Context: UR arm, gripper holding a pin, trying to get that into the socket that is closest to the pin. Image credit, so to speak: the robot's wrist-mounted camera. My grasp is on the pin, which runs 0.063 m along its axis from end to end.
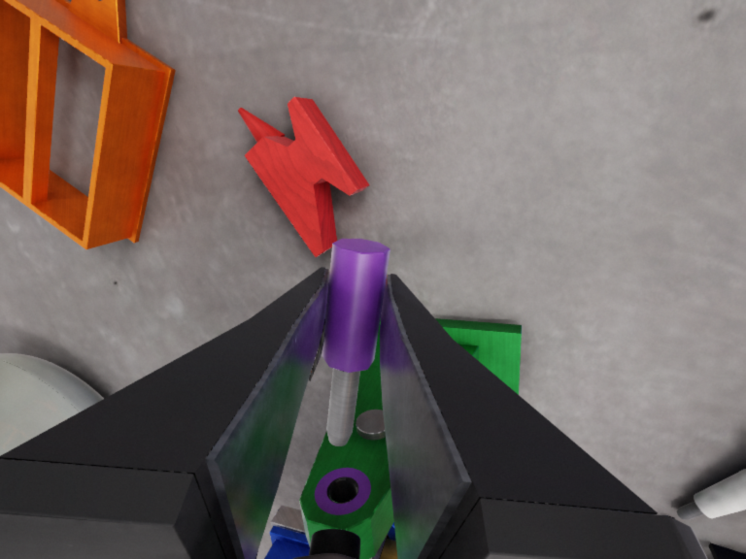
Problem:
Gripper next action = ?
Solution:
Swing the pin's back end 12.3° to the left and 2.9° further from the camera, pivoting on its leading end. Move the pin 0.9 mm to the left and 2.7 mm nearer to the camera. Then guide it straight in.
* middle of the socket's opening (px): (342, 490)
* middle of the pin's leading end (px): (338, 440)
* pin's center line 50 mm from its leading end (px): (356, 291)
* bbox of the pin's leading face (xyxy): [327, 432, 348, 448]
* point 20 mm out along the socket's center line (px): (335, 438)
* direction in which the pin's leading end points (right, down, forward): [-0.13, 0.94, 0.32]
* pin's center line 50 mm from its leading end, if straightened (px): (315, 290)
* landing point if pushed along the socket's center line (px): (344, 482)
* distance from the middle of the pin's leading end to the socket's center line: 2.8 mm
